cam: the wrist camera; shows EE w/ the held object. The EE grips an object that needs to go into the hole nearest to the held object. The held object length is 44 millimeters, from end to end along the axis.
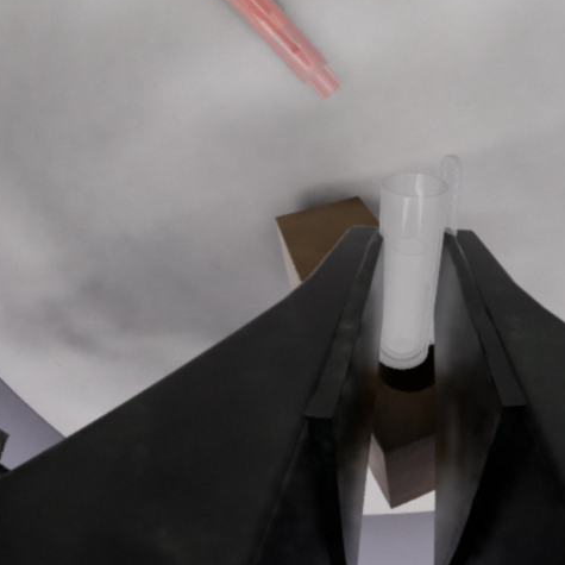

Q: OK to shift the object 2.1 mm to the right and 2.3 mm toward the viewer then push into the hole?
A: Not yet. Tilt the object's rear end 5° to the left and 8° toward the viewer, pivoting on its leading end. Then make that move, and push it straight in.

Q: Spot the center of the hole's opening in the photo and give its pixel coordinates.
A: (417, 361)

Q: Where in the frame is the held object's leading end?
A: (408, 348)

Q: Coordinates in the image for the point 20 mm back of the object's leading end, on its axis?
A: (415, 275)

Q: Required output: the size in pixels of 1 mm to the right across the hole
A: 4.6

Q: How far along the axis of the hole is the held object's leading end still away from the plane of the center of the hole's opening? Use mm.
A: 1.6 mm

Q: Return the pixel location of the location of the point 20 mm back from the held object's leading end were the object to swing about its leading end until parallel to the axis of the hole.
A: (407, 284)

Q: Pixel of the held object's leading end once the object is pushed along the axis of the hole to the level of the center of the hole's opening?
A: (408, 352)
